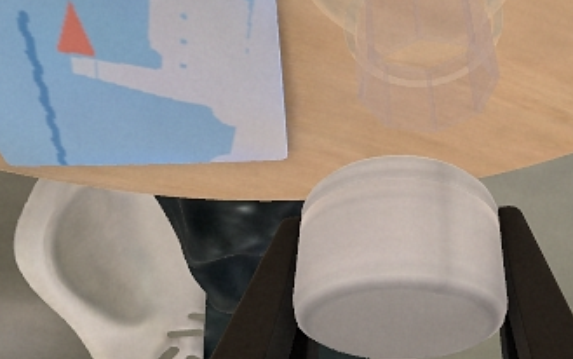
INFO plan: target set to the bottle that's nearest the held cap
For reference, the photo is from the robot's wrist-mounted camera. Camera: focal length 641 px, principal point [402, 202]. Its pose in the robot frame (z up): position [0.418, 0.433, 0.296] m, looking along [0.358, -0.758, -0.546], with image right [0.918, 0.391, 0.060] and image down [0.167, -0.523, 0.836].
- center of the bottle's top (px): [427, 87]
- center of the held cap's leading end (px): [399, 206]
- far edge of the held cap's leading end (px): [406, 251]
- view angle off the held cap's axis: 57 deg
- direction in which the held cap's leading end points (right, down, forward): [0.00, -0.84, 0.55]
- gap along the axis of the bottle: 25.2 mm
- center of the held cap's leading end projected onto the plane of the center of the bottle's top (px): [392, 95]
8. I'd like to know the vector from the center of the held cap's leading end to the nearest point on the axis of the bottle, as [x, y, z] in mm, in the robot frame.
[5.6, 4.1, 0.0]
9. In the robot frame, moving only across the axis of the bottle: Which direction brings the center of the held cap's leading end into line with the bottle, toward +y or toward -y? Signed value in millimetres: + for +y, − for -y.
4.1
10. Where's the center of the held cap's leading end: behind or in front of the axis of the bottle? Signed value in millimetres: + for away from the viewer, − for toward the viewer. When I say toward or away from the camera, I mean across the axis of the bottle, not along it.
1.1
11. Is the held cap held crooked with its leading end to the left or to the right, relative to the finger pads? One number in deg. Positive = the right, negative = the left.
0
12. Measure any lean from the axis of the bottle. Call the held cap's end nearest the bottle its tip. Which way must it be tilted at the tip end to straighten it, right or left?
left
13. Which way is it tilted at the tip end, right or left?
right
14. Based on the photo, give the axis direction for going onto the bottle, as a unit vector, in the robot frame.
[0.00, 0.00, -1.00]
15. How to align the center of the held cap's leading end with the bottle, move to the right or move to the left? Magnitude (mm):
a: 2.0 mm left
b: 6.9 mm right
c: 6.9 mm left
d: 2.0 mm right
b
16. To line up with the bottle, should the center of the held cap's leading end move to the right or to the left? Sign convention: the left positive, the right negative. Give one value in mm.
-6.9
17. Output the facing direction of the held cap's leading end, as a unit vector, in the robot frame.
[0.05, 0.02, -1.00]
